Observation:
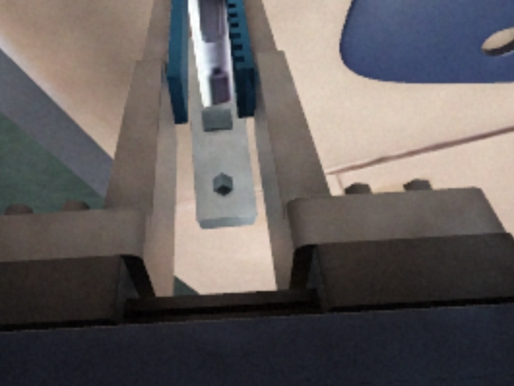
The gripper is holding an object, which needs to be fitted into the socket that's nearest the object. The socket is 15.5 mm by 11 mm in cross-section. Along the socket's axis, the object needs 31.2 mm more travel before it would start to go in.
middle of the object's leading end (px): [216, 97]
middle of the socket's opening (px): [217, 120]
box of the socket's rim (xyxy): [201, 108, 233, 132]
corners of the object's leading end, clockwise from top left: [200, 91], [229, 86], [233, 103], [203, 108]
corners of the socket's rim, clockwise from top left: [201, 111], [230, 108], [233, 129], [202, 132]
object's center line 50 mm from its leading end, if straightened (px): [213, 46]
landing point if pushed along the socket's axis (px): [218, 118]
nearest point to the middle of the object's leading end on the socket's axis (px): [215, 98]
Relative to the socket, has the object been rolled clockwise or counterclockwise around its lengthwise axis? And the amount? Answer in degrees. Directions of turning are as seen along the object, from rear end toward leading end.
counterclockwise, 6°
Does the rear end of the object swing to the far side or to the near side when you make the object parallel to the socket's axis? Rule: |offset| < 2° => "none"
near side
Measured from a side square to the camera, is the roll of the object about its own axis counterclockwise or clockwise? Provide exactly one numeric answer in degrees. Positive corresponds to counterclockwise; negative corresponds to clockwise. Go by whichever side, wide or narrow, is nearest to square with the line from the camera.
7
